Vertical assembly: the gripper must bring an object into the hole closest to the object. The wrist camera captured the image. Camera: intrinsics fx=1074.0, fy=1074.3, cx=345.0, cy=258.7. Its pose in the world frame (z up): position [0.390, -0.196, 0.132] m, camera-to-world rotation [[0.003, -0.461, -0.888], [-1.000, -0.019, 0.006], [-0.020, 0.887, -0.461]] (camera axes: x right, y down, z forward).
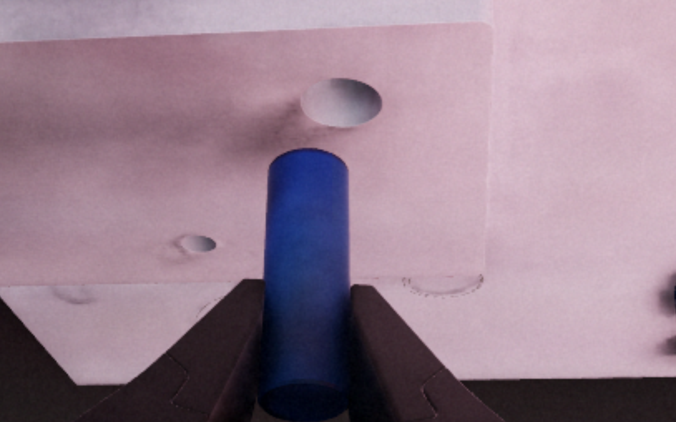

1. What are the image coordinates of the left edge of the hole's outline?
(300, 102)

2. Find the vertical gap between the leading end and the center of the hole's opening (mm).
21.8 mm

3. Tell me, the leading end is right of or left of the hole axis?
Left

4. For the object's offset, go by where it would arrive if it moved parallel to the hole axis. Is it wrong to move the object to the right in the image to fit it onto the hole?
No

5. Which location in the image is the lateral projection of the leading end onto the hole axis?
(338, 193)

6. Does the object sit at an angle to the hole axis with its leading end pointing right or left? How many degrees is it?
Left, 1°

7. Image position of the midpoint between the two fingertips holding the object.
(314, 296)

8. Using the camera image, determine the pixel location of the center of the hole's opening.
(341, 103)

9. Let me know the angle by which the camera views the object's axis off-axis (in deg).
51°

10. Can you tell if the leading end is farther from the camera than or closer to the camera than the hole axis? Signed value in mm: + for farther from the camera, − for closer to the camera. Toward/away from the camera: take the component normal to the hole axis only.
-7.6

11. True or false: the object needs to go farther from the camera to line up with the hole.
True

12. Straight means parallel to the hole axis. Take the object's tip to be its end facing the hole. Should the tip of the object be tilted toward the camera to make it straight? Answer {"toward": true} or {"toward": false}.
{"toward": true}

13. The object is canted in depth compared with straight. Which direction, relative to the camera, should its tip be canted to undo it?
Toward the camera

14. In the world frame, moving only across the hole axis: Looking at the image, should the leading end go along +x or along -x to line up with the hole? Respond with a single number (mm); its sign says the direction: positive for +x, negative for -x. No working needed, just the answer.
-7.7

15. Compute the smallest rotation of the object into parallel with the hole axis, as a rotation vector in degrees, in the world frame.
[-1, -7, 0]

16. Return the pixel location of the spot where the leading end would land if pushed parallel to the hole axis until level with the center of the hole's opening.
(312, 80)

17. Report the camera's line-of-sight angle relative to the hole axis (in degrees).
54°

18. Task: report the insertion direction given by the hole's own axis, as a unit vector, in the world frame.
[0.00, 0.00, -1.00]

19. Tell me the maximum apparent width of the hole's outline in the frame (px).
80 px

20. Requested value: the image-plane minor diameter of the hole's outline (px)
48 px

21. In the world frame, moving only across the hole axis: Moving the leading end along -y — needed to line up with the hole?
Yes

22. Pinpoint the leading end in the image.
(308, 172)

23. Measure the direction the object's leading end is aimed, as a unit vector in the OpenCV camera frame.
[-0.01, -0.83, 0.56]

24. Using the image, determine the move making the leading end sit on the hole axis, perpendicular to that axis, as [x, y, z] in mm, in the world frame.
[-7.7, -5.8, 0.0]

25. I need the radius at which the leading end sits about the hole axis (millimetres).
9.7 mm
